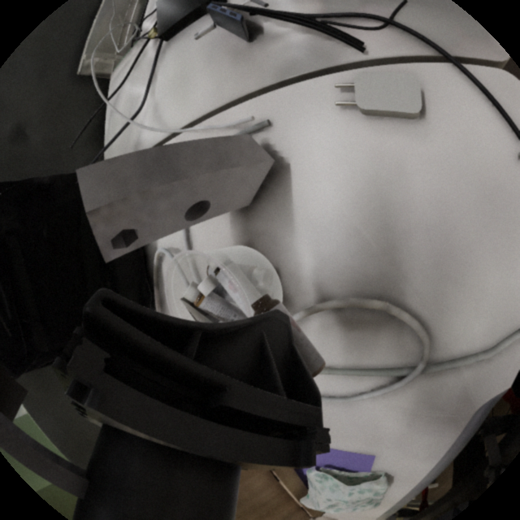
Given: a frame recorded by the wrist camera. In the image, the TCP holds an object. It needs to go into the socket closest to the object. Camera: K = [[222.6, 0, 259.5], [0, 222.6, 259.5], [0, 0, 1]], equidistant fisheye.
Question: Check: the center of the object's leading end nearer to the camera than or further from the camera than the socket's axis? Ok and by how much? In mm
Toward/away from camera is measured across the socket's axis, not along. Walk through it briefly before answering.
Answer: Leading end at [259, 299], socket at [197, 210]
Gap along the axis ≈ 87.2 mm
Pushed straight in, it lands at [198, 212]
Its miss has a component of 1.5 px further from the camera
Scale that way ≈ 0.57 px/mm
Offset = 1.5 / 0.57 = 2.6 mm
Answer: Further, 2.6 mm

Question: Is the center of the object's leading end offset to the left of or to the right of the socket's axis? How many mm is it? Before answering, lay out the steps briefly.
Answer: Leading end at [259, 299], socket at [197, 210]
Gap along the axis ≈ 87.2 mm
Pushed straight in, it lands at [198, 212]
Its miss has a component of 0.1 px to the right
Scale that way ≈ 1.2 px/mm
Offset = 0.1 / 1.2 = 0.1 mm
Answer: Right, 0.1 mm

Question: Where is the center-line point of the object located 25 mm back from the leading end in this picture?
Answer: [279, 326]

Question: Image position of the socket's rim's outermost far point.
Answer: [201, 216]

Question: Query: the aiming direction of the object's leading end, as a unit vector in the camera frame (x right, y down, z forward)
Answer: [-0.59, -0.79, 0.20]

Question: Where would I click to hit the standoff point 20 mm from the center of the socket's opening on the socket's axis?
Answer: [209, 229]

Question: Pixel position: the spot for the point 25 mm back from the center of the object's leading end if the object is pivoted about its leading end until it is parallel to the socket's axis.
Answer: [278, 326]
